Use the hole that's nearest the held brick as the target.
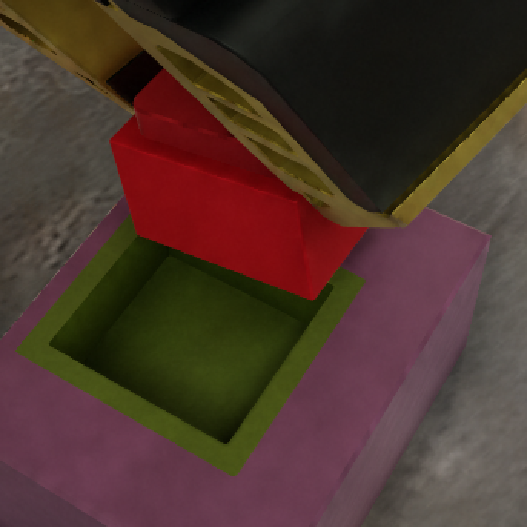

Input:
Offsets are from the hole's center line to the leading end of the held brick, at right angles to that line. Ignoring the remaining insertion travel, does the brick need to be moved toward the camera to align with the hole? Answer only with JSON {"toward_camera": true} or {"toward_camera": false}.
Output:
{"toward_camera": true}

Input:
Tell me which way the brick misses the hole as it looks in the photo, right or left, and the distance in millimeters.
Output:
Right, 13.3 millimeters

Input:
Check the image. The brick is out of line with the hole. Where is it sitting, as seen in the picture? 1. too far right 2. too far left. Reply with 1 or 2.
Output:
1

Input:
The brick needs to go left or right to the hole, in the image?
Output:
Left

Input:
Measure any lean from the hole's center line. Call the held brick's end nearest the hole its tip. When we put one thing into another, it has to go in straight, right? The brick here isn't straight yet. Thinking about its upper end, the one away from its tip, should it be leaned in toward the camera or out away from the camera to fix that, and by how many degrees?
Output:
In toward the camera, 8.3 degrees.

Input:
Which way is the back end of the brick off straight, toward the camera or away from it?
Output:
Away from the camera, by 8.3°.

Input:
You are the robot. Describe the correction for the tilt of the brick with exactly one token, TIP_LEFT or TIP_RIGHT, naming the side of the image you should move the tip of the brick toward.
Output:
TIP_LEFT

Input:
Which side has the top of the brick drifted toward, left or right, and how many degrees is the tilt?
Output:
Left, 8.0°

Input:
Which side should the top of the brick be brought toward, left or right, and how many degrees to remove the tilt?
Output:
Right, 8.0°
